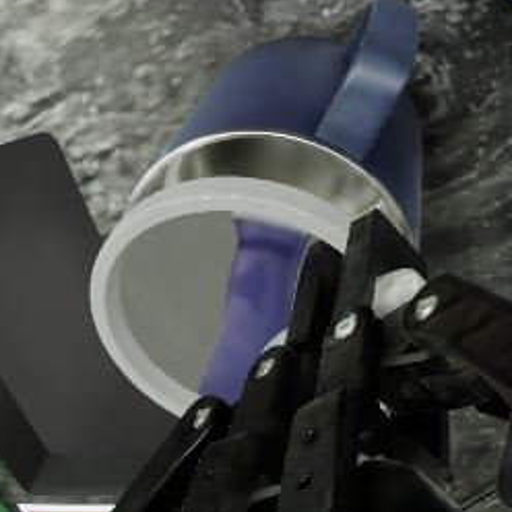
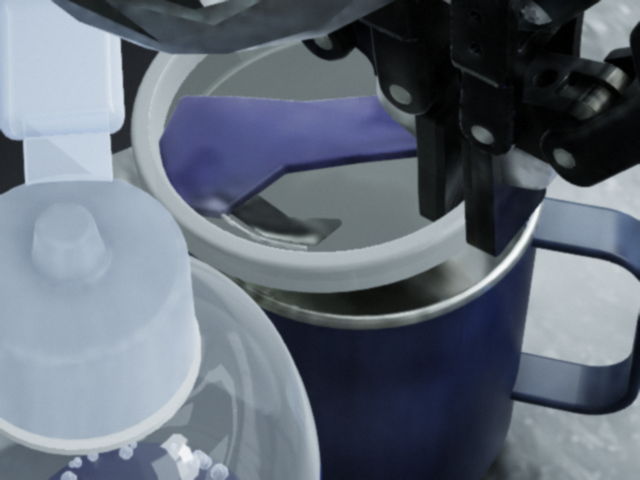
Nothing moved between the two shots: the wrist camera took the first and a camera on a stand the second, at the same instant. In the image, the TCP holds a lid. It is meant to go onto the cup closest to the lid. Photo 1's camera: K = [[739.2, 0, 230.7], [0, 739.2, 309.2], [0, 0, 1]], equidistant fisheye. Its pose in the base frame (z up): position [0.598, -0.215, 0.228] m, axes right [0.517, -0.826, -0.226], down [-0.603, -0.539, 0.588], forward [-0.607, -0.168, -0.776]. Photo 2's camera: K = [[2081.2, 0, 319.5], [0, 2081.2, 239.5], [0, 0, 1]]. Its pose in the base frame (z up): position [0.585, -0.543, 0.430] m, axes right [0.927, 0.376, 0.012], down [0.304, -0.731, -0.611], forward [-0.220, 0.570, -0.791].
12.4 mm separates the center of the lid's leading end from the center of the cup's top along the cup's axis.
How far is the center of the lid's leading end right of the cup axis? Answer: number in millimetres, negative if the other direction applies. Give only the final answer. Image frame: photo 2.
-6.2

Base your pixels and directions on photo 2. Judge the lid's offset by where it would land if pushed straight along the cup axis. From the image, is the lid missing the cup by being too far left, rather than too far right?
Yes

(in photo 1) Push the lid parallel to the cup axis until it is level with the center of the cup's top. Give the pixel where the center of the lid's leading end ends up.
(261, 291)

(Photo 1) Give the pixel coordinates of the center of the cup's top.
(263, 273)

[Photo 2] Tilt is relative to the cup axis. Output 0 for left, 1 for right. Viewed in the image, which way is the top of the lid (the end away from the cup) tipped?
0

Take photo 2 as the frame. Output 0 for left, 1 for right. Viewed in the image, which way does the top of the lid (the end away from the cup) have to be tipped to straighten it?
1

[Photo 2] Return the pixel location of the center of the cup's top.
(357, 168)

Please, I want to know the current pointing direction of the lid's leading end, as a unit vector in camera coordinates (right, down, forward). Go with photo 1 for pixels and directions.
[0.25, -0.65, 0.72]

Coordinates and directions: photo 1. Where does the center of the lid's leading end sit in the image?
(252, 317)

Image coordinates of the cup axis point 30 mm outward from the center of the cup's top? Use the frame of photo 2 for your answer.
(361, 82)

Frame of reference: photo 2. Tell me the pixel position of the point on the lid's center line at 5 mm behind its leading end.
(330, 120)

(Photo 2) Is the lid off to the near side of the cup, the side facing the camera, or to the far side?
near

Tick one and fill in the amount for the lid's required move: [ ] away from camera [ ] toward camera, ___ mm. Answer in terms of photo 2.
Away from camera, 0.6 mm

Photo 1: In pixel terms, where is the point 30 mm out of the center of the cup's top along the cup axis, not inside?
(241, 339)

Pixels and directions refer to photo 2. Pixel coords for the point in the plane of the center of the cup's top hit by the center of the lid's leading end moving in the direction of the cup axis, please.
(330, 169)

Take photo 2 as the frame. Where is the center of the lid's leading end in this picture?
(331, 135)
